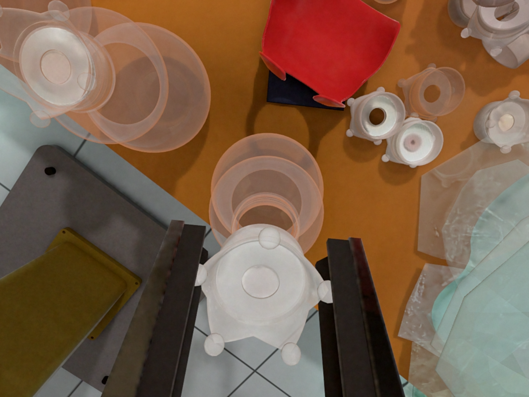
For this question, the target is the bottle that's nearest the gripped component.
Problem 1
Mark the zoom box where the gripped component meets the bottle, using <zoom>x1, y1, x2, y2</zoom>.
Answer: <zoom>150, 160, 340, 350</zoom>
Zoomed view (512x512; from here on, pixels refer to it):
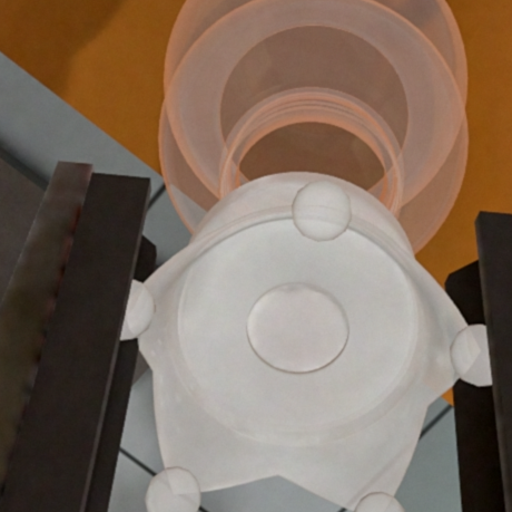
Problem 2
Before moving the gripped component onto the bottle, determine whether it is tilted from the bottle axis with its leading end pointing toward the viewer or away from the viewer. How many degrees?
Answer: Away, 1°
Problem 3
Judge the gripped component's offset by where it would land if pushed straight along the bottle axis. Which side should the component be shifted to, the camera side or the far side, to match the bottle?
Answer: The camera side, 2.7 mm.
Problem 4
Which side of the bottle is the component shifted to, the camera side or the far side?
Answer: The far side, 2.7 mm.
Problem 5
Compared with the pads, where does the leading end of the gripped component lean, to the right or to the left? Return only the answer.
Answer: Right
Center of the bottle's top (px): [309, 197]
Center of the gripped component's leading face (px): [299, 283]
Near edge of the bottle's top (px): [314, 109]
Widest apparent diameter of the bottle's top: 181 px
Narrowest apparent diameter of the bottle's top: 167 px
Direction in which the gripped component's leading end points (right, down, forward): [0.01, -0.23, 0.97]
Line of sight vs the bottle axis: 21°
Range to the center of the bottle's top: 16.0 cm
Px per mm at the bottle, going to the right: 4.9
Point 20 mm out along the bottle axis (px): [307, 239]
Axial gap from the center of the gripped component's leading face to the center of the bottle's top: 31.7 mm
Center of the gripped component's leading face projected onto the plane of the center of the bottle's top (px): [304, 210]
